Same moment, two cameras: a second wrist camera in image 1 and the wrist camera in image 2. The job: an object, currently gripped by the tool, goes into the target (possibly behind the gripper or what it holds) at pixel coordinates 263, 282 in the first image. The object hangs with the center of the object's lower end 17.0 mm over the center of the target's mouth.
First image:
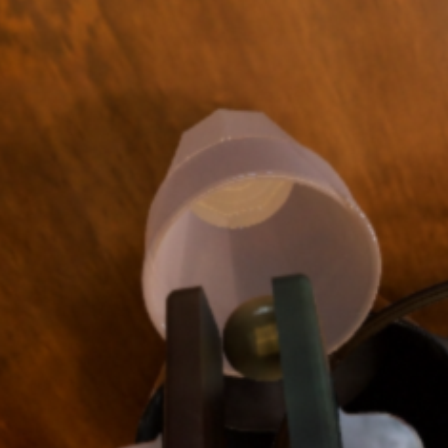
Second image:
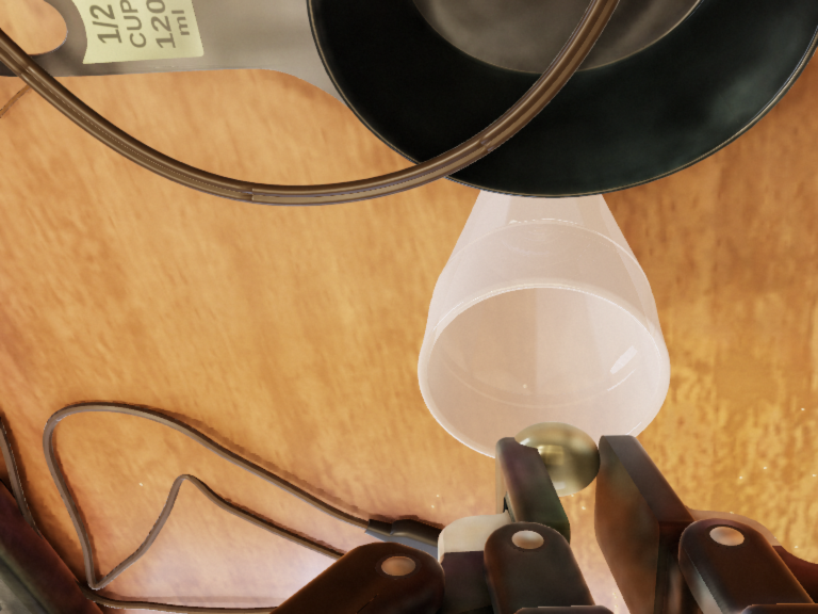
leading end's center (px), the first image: (264, 329)
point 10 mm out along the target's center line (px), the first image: (269, 308)
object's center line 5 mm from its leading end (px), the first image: (268, 343)
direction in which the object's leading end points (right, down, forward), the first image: [-0.10, -0.38, 0.92]
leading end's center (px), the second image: (553, 445)
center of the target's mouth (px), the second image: (541, 381)
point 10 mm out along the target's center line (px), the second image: (542, 416)
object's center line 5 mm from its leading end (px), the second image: (552, 466)
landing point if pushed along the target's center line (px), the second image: (551, 383)
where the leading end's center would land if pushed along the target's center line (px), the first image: (253, 283)
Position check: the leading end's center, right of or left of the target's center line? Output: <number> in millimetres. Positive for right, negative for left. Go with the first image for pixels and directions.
-2.0
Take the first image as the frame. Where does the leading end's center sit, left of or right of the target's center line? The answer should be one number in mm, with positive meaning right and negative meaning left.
-2.0
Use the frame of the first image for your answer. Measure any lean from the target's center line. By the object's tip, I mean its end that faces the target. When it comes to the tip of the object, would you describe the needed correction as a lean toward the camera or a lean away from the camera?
Toward
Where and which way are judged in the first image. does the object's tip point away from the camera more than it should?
yes
